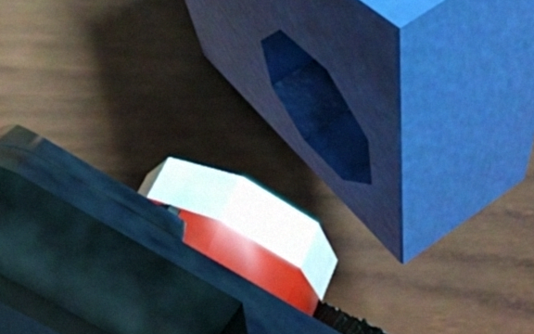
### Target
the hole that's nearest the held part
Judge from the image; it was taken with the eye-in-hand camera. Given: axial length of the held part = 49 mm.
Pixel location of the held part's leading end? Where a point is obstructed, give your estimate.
x=239, y=214
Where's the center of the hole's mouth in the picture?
x=313, y=109
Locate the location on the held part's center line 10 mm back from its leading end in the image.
x=219, y=257
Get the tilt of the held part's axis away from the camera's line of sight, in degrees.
73
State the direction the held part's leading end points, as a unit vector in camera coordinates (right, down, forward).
[0.43, -0.81, 0.39]
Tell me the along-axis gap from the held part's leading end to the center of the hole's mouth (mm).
30.6
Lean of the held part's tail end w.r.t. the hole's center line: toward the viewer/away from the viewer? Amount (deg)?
14 degrees toward
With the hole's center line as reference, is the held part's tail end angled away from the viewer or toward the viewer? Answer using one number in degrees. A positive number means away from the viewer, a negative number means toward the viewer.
-14
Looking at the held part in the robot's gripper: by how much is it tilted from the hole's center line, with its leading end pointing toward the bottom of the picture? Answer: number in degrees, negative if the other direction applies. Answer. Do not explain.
-29
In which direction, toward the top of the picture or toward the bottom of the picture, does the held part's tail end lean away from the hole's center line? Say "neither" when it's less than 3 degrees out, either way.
Down
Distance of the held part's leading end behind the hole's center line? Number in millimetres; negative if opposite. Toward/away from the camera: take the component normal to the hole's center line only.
-14.0
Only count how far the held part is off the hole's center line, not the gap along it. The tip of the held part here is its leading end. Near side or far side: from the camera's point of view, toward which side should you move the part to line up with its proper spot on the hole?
Far side
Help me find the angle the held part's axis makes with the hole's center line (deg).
32
